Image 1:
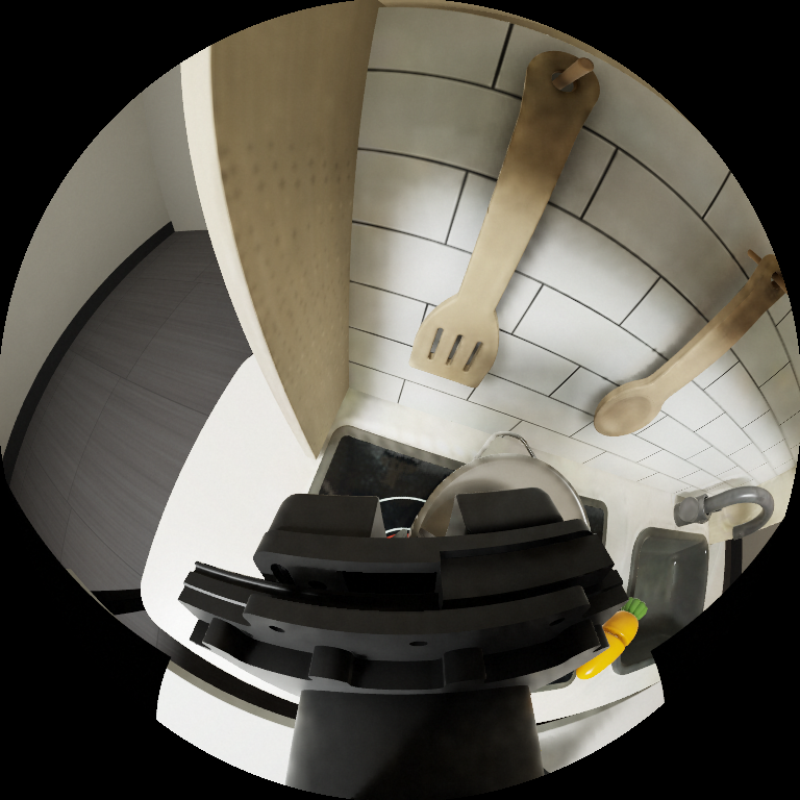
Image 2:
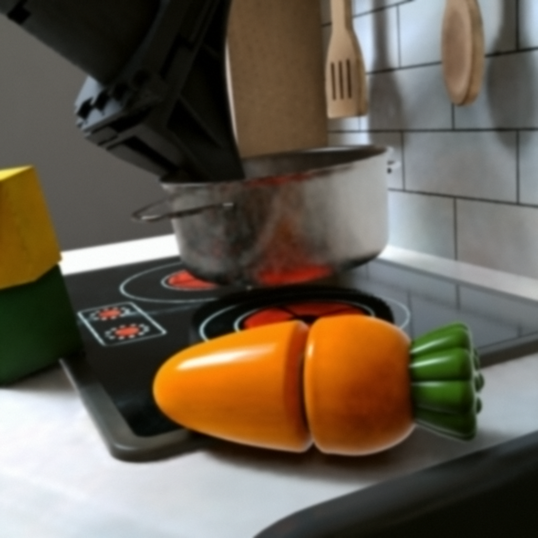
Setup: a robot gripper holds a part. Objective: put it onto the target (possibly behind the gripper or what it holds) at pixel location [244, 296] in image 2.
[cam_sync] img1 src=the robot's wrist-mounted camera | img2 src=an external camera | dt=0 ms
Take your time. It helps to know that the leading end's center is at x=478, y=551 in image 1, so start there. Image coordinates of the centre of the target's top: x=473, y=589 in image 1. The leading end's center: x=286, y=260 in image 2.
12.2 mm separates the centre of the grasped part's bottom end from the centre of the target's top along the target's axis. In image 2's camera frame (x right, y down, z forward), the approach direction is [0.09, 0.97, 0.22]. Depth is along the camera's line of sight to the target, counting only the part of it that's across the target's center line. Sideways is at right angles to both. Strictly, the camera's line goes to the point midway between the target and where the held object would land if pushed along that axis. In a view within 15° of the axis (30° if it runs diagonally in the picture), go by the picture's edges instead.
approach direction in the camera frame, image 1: [-0.14, 0.48, 0.87]
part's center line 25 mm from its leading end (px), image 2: x=280, y=214
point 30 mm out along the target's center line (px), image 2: x=238, y=238
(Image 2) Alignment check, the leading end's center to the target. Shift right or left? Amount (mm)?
23 mm left
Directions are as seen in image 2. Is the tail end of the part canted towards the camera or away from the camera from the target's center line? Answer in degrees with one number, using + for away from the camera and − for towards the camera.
-1.2
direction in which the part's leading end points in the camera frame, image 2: [0.13, 0.96, 0.24]
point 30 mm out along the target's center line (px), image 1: x=490, y=595
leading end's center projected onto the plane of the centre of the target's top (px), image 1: x=472, y=551
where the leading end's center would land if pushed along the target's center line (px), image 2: x=288, y=282
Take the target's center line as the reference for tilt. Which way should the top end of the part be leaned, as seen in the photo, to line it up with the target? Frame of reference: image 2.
Right
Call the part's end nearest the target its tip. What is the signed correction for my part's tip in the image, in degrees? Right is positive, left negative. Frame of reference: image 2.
-2.4°
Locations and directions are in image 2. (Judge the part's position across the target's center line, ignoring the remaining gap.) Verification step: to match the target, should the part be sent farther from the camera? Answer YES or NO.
NO
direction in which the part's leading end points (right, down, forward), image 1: [-0.13, 0.44, 0.89]
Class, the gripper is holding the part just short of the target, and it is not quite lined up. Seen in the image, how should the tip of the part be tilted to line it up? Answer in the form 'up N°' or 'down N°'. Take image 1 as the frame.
down 2.7°
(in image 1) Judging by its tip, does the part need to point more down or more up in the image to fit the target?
down
